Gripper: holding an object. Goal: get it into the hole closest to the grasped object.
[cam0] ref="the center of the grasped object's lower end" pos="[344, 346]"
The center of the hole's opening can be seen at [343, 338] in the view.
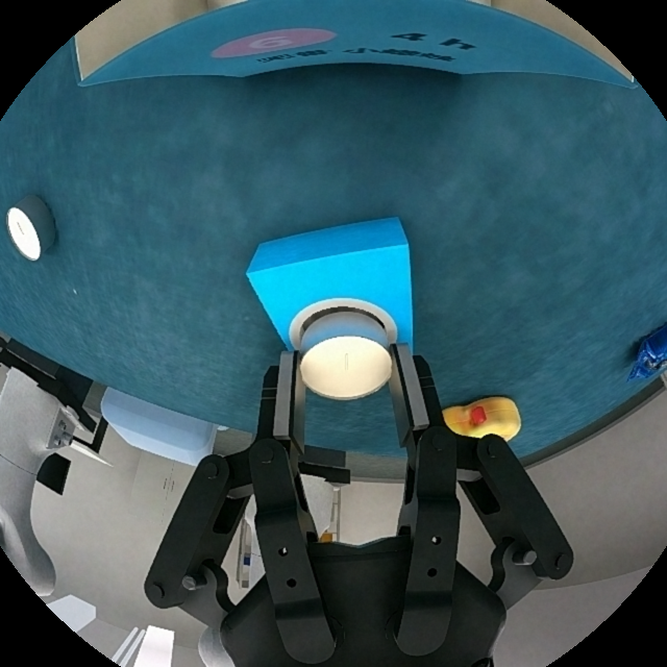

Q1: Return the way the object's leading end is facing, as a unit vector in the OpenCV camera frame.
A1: [-0.02, -0.63, 0.77]
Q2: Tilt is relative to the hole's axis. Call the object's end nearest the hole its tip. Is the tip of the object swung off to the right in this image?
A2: No.
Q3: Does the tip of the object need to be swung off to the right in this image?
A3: Yes.
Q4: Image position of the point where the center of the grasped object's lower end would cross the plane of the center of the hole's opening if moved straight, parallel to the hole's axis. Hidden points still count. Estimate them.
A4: [344, 339]
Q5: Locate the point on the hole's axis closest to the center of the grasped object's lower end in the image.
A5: [343, 346]
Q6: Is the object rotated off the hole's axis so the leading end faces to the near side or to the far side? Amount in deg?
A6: Far side, 10°
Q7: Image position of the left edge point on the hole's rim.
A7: [299, 338]
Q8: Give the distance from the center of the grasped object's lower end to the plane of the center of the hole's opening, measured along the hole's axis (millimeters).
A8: 4.2 mm
